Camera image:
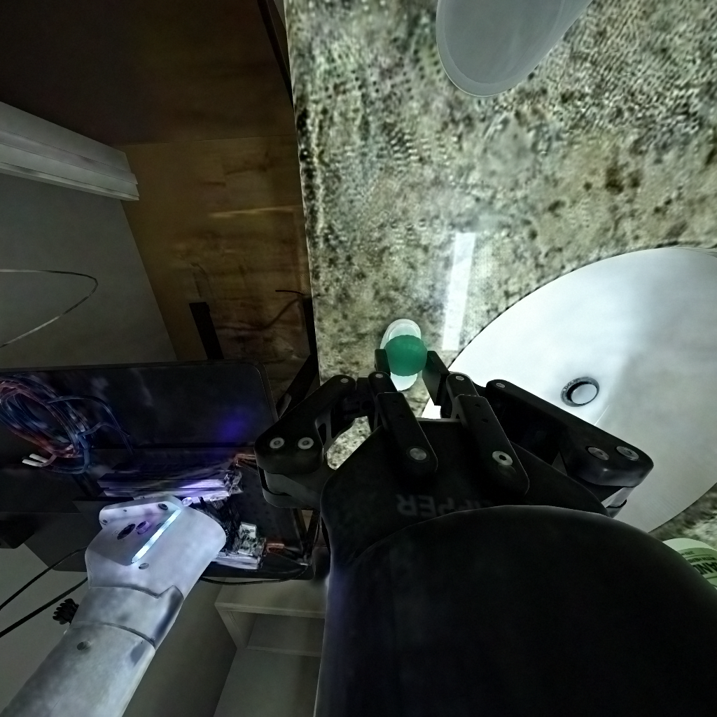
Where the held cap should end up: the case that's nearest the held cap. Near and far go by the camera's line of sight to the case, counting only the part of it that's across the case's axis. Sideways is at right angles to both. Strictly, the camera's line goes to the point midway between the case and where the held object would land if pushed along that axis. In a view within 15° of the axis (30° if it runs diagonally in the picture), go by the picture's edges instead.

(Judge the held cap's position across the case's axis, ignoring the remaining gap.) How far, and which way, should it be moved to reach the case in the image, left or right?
2.6 mm right
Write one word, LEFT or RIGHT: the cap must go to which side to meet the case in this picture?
RIGHT
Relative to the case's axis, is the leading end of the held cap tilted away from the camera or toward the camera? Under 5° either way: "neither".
toward
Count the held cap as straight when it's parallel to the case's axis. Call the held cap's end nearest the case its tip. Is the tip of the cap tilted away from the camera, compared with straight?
No
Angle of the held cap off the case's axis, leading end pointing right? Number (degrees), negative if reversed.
6
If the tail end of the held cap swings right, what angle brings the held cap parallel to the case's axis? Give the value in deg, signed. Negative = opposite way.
6
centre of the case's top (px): (403, 339)
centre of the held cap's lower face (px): (404, 353)
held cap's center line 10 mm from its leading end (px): (405, 361)
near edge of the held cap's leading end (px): (398, 335)
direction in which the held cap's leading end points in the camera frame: [0.08, -0.60, 0.79]
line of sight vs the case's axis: 20°
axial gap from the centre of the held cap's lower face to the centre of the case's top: 2.40 cm
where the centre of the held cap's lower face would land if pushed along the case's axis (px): (401, 342)
